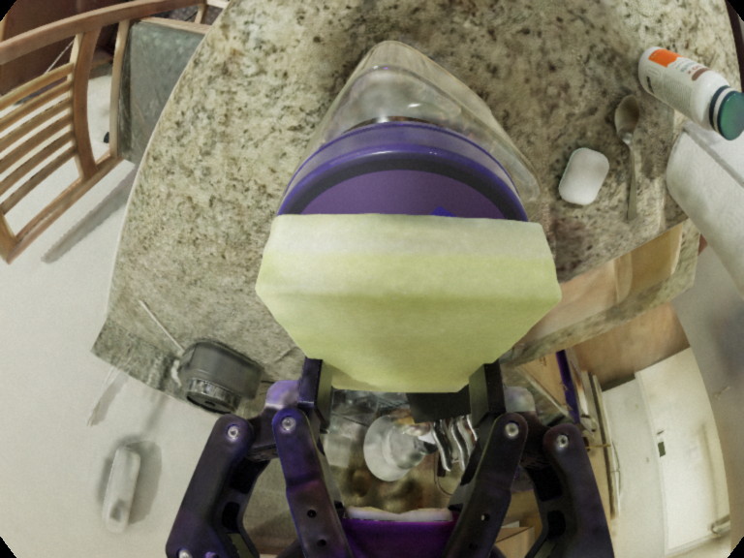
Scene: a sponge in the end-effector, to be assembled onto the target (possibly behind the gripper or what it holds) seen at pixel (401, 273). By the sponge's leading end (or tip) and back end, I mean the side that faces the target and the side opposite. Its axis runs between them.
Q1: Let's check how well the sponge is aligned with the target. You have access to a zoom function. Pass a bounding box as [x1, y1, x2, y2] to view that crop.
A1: [190, 60, 630, 500]
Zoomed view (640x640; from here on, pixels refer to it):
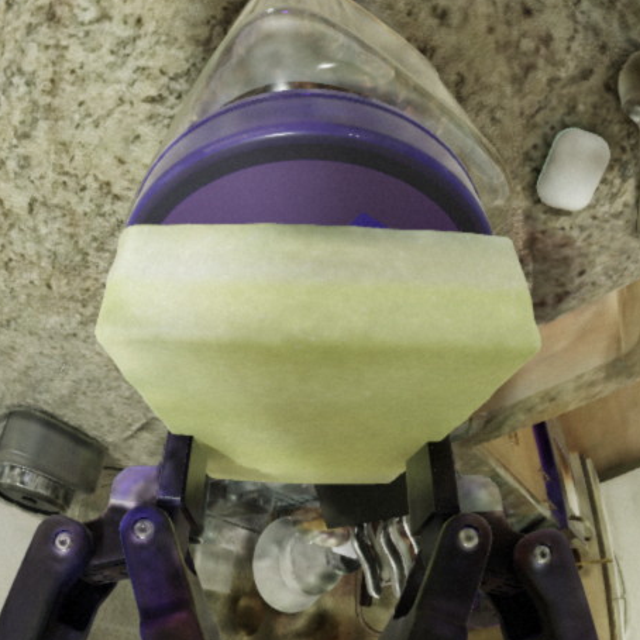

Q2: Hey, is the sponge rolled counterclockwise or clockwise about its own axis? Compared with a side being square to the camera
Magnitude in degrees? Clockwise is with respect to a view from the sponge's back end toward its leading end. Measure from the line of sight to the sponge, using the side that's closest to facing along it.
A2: Clockwise, 2.2°

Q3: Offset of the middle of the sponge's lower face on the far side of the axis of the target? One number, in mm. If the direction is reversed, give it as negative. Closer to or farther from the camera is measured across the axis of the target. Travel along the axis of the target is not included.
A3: +1.5

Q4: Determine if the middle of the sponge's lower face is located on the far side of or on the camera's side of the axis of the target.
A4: Far side

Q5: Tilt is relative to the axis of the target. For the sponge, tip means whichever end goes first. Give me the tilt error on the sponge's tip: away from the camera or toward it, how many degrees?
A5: Toward the camera, 10.9°

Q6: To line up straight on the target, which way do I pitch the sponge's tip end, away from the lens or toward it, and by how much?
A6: Away from the lens, 10.9°
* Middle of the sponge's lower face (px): (308, 368)
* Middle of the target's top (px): (308, 309)
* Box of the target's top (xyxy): [119, 134, 496, 406]
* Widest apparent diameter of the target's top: 377 px
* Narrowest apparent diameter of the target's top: 272 px
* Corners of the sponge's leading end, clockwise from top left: (117, 221), (518, 233), (389, 430), (213, 425)
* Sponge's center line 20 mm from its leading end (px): (307, 441)
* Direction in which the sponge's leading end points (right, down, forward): [0.06, -0.86, 0.50]
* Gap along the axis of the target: 19.9 mm
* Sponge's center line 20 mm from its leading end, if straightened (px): (307, 435)
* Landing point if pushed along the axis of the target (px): (309, 313)
